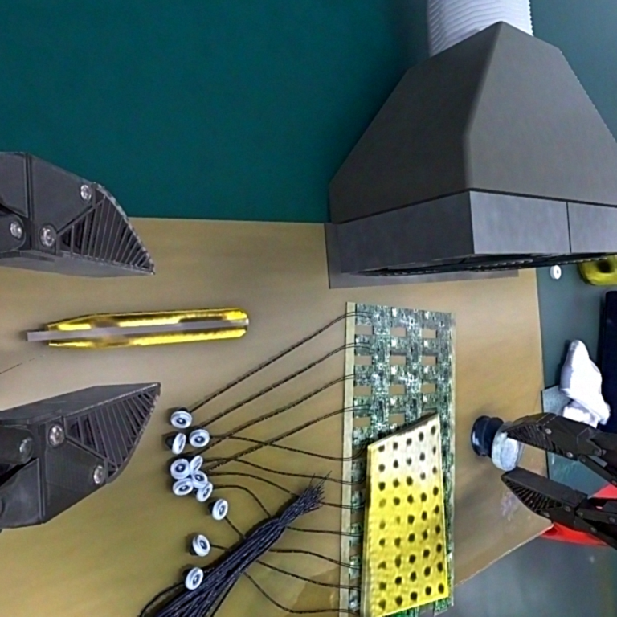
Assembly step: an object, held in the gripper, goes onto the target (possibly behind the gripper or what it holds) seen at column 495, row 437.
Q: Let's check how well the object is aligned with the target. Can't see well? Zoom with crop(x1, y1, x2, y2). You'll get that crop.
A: crop(460, 400, 560, 500)
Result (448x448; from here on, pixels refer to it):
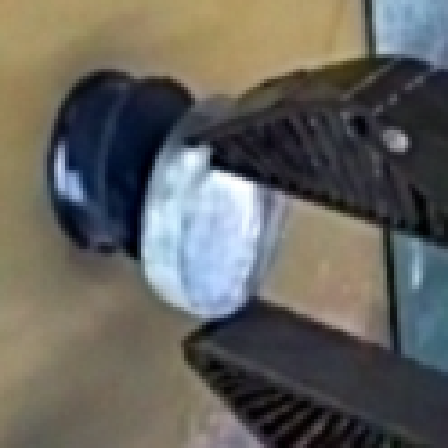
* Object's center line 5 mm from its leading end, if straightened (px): (221, 202)
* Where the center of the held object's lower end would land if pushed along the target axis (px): (162, 191)
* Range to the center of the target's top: 55.2 cm
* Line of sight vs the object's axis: 63.7°
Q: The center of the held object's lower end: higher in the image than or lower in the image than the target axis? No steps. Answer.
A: Lower
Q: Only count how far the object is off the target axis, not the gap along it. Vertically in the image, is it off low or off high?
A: Low
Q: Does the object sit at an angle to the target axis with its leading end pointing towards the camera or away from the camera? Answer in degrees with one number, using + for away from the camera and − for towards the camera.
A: -4.2
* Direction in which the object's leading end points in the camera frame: [-0.63, -0.12, 0.76]
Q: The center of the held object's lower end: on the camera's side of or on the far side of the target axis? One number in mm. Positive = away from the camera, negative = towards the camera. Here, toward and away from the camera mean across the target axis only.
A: +2.2
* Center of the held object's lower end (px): (200, 198)
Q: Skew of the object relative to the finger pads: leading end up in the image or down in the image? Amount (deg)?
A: Down, 0.8°
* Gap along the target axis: 9.1 mm
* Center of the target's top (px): (158, 170)
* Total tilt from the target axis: 9.4°
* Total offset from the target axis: 5.0 mm
